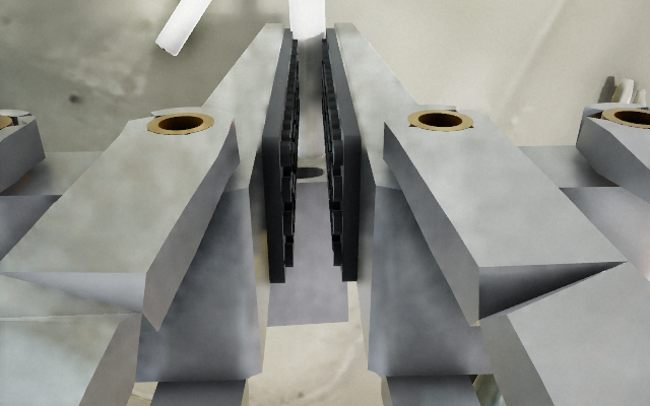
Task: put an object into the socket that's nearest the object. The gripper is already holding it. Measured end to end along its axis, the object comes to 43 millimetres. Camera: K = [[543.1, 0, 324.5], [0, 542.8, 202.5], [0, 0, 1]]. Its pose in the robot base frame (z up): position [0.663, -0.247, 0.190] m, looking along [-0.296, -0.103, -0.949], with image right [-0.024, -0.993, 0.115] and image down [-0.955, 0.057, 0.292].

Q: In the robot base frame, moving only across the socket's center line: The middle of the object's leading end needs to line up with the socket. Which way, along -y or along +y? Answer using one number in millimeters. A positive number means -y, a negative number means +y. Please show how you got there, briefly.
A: Move right ≈ -3.8 mm, along [0.01, -1.00, 0.07]
Move to the far side ≈ -7.2 mm, along [0.00, -0.07, -1.00]
y: -3.8 × -1.0 + -7.2 × -0.07 = 4.3 mm
Final answer: -4.3
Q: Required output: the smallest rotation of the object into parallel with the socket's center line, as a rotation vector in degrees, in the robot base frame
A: [0, 20, -1]
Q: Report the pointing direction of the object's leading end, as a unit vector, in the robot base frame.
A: [-0.94, -0.03, -0.34]
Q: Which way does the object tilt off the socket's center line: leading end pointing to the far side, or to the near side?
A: far side
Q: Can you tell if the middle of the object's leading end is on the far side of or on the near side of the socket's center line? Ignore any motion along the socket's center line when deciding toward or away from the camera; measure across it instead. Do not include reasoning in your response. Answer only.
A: far side
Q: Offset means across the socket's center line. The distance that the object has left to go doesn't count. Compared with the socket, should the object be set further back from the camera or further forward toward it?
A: Further forward
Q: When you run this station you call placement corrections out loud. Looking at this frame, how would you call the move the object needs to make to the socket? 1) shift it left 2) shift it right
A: 1
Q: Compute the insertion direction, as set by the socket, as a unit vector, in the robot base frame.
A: [-1.00, -0.01, 0.00]
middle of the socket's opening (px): [298, 173]
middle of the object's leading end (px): [312, 153]
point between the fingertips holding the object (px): [310, 73]
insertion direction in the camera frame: [0.04, 0.95, 0.30]
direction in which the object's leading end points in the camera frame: [0.01, 0.80, 0.60]
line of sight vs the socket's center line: 76 degrees
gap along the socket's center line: 3.2 mm
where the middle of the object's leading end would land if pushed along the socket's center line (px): [312, 165]
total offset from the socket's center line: 8.2 mm
